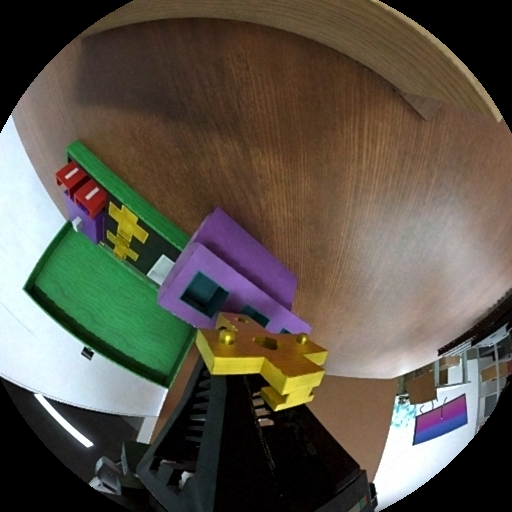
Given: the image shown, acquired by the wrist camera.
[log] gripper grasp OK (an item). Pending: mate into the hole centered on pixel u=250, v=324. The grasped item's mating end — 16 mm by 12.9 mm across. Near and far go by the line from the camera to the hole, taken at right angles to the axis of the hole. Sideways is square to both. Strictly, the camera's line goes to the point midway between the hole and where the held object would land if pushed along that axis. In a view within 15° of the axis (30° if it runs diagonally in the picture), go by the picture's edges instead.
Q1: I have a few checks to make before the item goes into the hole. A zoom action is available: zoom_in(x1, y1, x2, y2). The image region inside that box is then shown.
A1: zoom_in(160, 260, 350, 450)
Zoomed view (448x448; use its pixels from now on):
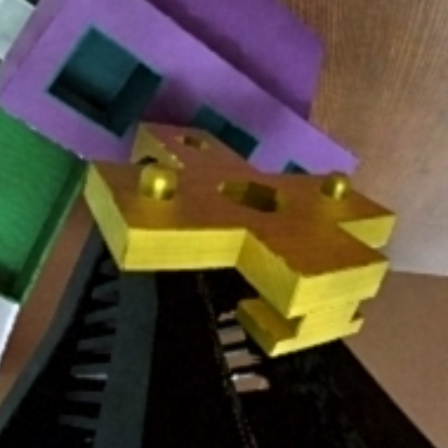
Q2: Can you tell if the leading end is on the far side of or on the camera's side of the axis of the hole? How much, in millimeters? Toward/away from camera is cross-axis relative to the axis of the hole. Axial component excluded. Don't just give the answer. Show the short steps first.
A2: Leading end at (166,152), hole at (213,152)
Gap along the axis ≈ 3.0 mm
Pushed straight in, it lands at (162,147)
Its miss has a component of 40.1 px towards the camera
Scale that way ≈ 3.65 px/mm
Offset = 40.1 / 3.65 = 11.0 mm
Answer: Camera's side, 11.0 mm
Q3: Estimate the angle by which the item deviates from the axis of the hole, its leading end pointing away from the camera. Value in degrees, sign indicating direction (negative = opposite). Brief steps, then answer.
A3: If it were straight, the item would be seen about 30° from end-on
It's seen about 32° from end-on
Its tail end leans 32 - 30 = 2° away from the camera, so its leading end points towards the camera
Answer: -2
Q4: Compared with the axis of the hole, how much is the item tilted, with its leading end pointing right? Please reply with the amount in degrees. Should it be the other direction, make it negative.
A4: -1
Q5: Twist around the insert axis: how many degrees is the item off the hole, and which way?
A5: 22°, counterclockwise
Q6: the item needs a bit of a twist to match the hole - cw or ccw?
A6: cw
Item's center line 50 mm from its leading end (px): (305,284)
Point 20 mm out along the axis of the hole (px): (256,187)
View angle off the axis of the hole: 34°
